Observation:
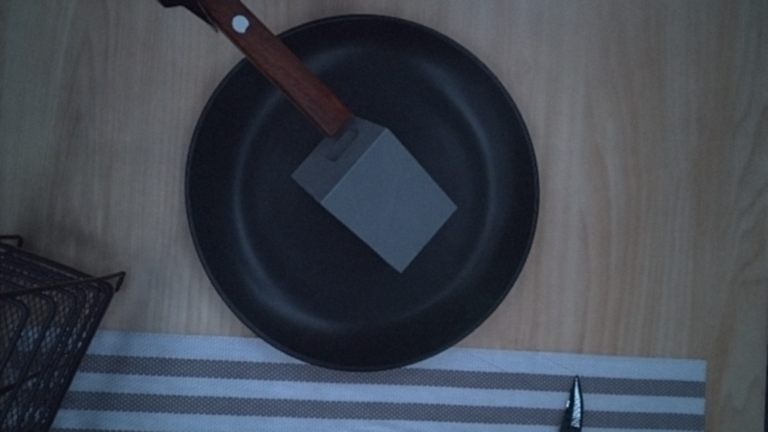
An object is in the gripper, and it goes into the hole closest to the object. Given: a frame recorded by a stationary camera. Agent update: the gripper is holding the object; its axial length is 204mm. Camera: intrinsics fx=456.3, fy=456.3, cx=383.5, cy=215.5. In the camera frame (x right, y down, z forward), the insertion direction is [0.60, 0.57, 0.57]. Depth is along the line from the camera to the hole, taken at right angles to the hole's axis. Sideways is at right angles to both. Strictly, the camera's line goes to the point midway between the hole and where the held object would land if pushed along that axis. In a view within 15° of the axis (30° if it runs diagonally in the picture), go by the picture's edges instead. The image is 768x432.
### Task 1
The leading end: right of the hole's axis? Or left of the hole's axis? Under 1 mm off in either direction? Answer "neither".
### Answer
right

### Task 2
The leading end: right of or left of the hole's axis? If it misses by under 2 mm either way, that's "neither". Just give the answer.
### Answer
right

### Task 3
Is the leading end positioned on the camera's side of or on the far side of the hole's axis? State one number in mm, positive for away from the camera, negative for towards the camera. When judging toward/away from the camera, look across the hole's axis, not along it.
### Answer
8.6

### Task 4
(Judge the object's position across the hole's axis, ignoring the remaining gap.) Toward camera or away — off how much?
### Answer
8.6 mm away from the camera.

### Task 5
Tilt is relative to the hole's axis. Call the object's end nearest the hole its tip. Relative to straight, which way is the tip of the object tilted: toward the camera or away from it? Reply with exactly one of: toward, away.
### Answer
toward

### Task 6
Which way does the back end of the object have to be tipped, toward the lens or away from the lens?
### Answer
Toward the lens
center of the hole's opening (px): (342,144)
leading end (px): (340,126)
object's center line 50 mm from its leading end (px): (260,46)
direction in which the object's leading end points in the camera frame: [0.66, 0.62, 0.44]
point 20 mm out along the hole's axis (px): (313,115)
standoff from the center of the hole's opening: 3.6 mm
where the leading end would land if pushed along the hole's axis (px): (345,131)
